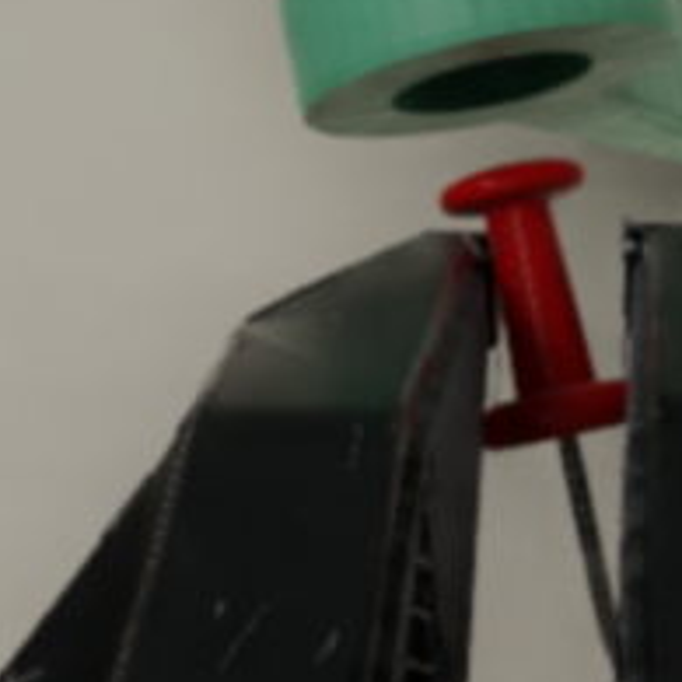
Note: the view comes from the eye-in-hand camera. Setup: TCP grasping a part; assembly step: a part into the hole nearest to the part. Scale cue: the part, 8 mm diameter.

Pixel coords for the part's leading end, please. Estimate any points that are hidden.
(507, 165)

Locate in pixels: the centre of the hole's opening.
(492, 83)

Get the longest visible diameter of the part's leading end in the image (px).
150 px

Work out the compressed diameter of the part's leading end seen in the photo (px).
18 px

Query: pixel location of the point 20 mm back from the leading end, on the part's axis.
(601, 594)

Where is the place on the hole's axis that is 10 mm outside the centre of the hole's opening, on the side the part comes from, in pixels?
(537, 296)

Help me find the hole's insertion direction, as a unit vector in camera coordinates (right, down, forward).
[-0.20, -0.96, 0.21]

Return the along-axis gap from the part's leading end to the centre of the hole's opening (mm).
3.4 mm

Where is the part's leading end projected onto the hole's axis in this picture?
(507, 156)

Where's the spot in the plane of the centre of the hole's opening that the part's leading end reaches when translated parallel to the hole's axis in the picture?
(492, 95)

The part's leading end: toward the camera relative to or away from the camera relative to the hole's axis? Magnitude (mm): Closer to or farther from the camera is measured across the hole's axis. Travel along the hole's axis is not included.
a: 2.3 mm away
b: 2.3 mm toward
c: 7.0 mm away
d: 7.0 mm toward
a

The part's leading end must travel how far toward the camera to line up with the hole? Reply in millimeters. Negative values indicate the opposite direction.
2.3

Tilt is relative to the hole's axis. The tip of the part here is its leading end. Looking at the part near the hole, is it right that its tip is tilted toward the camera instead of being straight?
Yes

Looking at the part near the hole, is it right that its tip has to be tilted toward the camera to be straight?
No
